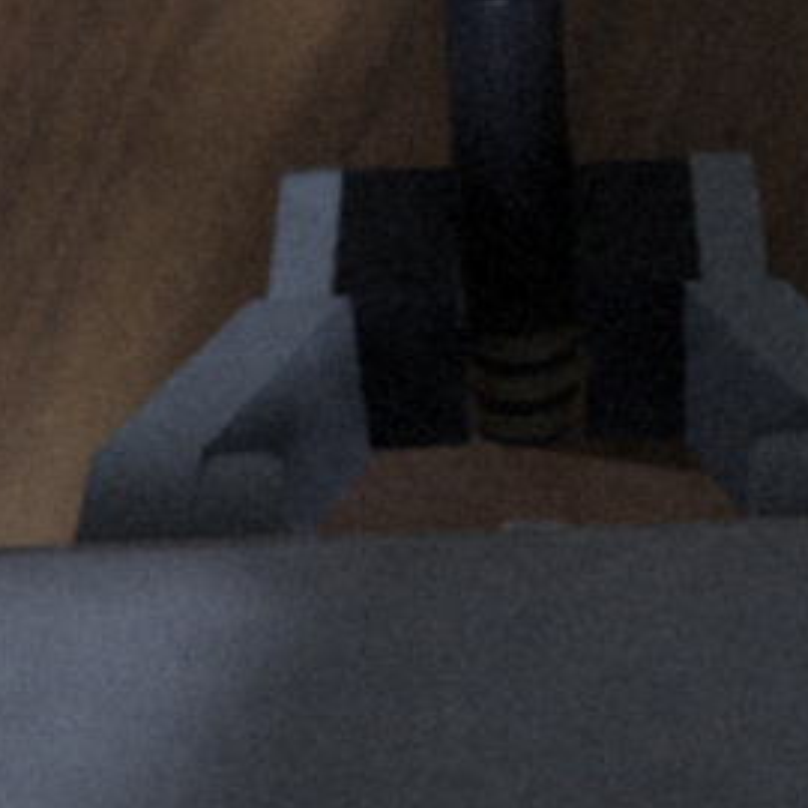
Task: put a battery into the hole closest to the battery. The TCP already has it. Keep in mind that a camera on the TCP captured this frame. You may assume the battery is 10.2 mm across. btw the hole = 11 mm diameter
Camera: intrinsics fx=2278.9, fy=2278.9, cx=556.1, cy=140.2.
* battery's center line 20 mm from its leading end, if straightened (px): [484, 221]
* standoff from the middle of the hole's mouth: 8.6 mm
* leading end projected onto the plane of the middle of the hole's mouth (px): [544, 506]
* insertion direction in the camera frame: [0.18, 0.91, 0.37]
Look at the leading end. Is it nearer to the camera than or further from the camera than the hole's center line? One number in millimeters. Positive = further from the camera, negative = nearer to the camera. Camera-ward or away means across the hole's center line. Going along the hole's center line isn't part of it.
7.1
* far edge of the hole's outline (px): [515, 521]
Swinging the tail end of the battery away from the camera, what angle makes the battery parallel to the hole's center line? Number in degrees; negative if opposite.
8
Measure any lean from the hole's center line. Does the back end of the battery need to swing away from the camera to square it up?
Yes
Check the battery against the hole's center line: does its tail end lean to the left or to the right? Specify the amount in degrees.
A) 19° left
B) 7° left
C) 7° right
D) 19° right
C
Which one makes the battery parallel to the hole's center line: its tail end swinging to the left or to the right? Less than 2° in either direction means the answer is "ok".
left
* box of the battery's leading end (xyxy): [469, 389, 584, 459]
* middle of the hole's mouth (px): [521, 554]
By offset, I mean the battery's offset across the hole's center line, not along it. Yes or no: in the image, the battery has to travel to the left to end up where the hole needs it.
Yes
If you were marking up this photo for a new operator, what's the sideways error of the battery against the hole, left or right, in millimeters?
Right, 2.8 mm
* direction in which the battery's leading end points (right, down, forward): [0.04, 0.87, 0.50]
